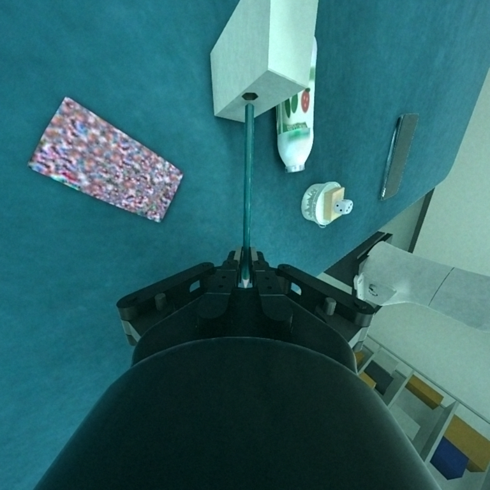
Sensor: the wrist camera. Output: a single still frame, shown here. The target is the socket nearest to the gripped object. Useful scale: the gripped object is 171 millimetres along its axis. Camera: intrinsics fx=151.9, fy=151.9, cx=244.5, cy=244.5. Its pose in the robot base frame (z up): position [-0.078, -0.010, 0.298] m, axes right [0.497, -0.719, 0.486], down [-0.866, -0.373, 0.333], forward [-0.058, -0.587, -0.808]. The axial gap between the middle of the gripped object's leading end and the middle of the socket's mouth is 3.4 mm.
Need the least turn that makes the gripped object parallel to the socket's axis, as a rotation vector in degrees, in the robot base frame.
[2, -3, 3]
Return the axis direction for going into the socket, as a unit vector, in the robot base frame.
[0.82, 0.57, 0.00]
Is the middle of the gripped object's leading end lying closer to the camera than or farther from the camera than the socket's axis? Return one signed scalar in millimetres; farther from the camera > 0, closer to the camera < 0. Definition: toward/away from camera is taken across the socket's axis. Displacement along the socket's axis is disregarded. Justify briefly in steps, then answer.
Leading end at [249, 105], socket at [250, 96]
Gap along the axis ≈ 3.4 mm
Pushed straight in, it lands at [249, 100]
Its miss has a component of 3.6 px farther from the camera
Scale that way ≈ 0.66 px/mm
Offset = 3.6 / 0.66 = 5.5 mm
=> +5.5
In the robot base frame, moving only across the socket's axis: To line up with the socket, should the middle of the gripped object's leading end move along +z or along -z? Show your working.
Move right ≈ 0.2 mm, along [0.49, -0.70, 0.51]
Move farther from the camera ≈ -5.5 mm, along [0.29, -0.42, -0.86]
z: 0.2 × 0.51 + -5.5 × -0.86 = 4.8 mm
=> +z
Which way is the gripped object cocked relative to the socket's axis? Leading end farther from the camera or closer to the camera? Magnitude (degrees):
Farther, 5 degrees
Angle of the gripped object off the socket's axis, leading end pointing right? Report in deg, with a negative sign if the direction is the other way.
+1
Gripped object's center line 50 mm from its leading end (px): [248, 174]
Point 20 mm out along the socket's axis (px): [249, 128]
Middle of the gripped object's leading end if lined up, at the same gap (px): [250, 102]
